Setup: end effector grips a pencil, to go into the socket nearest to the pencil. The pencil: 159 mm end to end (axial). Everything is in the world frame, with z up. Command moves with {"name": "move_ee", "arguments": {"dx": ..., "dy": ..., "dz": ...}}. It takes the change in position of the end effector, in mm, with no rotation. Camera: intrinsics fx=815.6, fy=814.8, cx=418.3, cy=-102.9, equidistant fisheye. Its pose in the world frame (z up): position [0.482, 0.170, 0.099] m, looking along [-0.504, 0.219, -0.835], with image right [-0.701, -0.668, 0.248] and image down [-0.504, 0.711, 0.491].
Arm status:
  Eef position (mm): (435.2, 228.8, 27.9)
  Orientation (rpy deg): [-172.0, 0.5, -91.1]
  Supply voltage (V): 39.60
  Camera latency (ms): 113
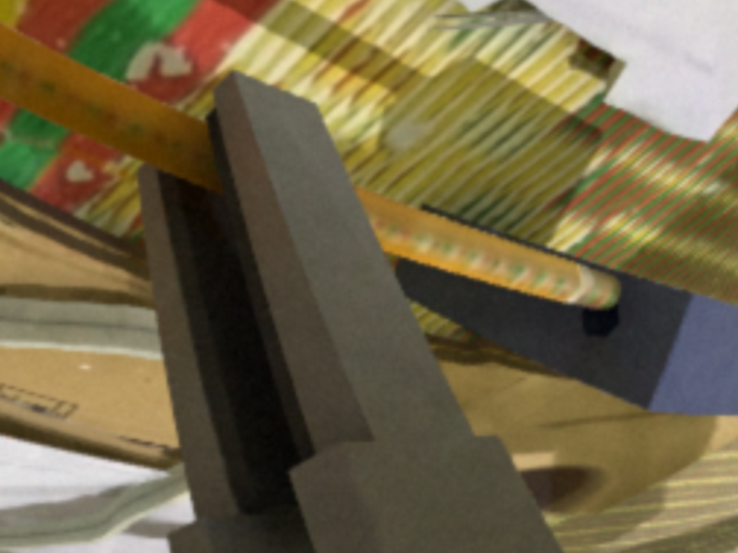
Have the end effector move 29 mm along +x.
{"name": "move_ee", "arguments": {"dx": 29.0, "dy": 0.0, "dz": 0.0}}

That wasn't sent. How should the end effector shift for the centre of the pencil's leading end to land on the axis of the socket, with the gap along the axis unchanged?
{"name": "move_ee", "arguments": {"dx": 0.0, "dy": 4.7, "dz": 1.9}}
